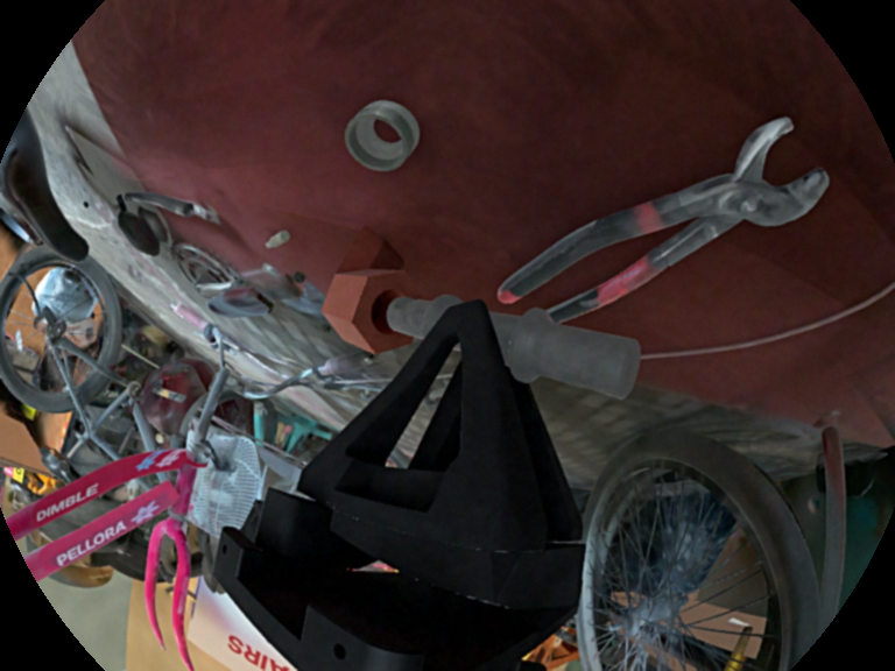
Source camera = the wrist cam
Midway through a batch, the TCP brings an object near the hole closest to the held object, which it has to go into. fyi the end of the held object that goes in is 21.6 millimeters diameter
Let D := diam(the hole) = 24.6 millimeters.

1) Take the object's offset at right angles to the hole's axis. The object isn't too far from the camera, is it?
No, it isn't.

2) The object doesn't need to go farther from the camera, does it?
Yes, it does.

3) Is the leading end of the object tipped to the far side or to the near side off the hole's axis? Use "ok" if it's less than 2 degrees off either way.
ok

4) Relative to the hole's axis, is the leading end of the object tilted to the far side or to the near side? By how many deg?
0 degrees

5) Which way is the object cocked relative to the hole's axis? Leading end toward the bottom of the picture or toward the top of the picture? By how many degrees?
0 degrees

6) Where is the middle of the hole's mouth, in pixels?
[390, 312]

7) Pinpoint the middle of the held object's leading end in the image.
[400, 314]

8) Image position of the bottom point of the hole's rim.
[385, 334]

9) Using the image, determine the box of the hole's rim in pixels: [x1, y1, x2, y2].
[371, 289, 409, 334]

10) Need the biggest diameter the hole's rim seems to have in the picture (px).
46 px

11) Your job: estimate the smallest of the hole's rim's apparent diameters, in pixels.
38 px

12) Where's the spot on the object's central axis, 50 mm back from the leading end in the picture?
[480, 333]

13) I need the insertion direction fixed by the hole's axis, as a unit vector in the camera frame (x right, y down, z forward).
[-0.67, -0.18, 0.72]

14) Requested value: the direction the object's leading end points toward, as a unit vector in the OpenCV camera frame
[-0.68, -0.18, 0.71]

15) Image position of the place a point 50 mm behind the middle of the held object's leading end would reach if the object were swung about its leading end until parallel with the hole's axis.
[480, 332]

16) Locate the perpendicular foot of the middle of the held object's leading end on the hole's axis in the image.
[415, 318]

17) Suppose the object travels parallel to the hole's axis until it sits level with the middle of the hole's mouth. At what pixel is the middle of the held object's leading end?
[376, 308]

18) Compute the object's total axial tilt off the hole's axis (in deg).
0 degrees
